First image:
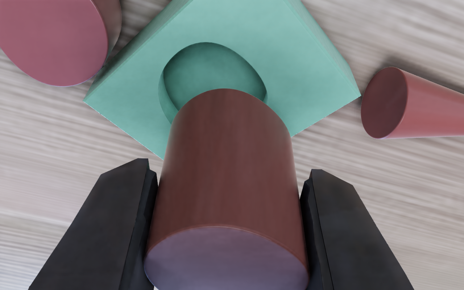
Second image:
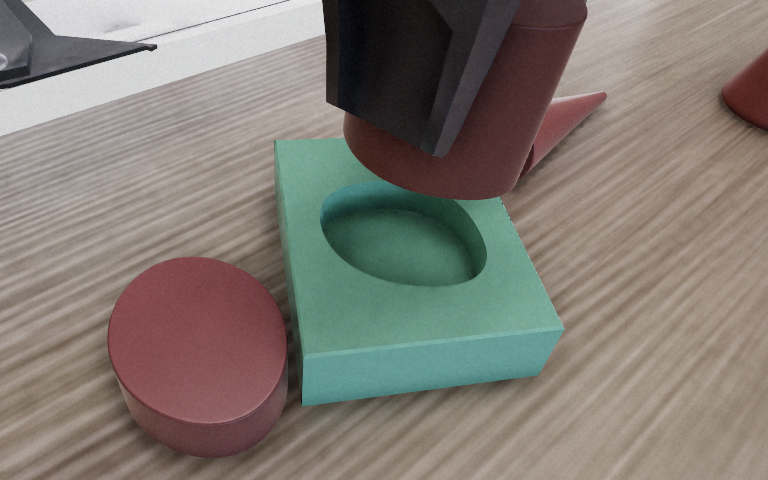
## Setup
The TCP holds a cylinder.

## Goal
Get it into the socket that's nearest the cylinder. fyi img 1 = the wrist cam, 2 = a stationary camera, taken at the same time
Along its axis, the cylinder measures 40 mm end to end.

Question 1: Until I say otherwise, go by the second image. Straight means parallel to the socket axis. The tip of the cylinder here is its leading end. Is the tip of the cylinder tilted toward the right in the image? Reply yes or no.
no
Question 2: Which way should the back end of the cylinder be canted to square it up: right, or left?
It should be canted left.
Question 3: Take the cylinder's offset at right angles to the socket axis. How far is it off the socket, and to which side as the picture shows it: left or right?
2.2 mm to the right
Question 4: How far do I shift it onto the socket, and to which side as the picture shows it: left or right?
2.2 mm to the left
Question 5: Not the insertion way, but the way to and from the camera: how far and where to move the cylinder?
6.0 mm closer to the camera
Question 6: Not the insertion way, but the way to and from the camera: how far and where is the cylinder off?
6.0 mm too far from the camera
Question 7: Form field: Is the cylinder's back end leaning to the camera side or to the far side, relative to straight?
The back end leans 2° to the camera side.
